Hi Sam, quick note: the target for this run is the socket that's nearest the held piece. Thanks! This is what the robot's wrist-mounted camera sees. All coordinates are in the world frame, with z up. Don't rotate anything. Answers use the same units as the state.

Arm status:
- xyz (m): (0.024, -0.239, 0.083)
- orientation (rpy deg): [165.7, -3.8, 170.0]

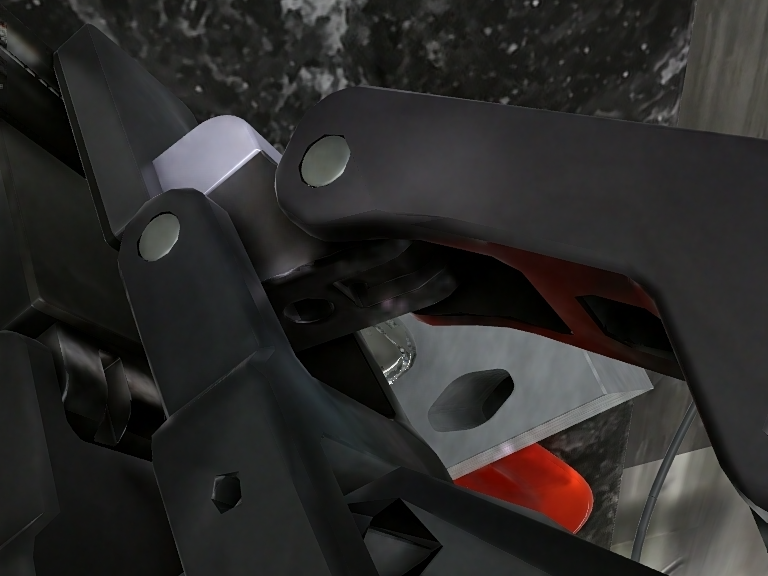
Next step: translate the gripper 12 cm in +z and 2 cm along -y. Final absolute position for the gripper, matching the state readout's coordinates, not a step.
(0.024, -0.259, 0.203)
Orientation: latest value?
[165.7, -3.8, 170.0]
